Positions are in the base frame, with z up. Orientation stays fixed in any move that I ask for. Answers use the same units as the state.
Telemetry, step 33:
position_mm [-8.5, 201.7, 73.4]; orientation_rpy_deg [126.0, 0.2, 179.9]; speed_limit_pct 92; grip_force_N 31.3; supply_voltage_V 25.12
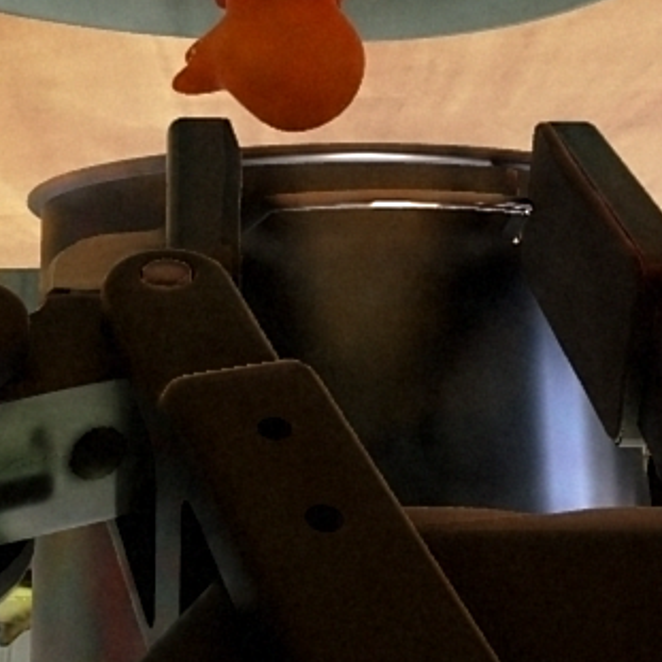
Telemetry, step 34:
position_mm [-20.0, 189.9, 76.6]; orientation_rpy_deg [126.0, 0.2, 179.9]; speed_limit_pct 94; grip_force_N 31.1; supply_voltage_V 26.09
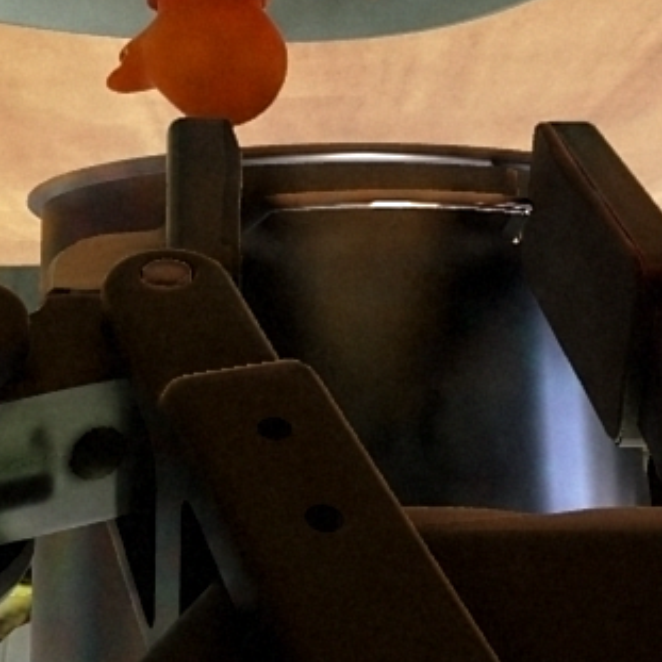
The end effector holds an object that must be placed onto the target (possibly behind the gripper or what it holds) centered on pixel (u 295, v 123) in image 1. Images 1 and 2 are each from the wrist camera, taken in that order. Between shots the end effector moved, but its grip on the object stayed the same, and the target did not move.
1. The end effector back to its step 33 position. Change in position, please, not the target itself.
[11.5, 11.8, -3.2]
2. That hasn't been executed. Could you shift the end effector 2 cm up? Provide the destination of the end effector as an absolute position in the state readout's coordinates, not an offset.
[-20.0, 189.9, 96.6]
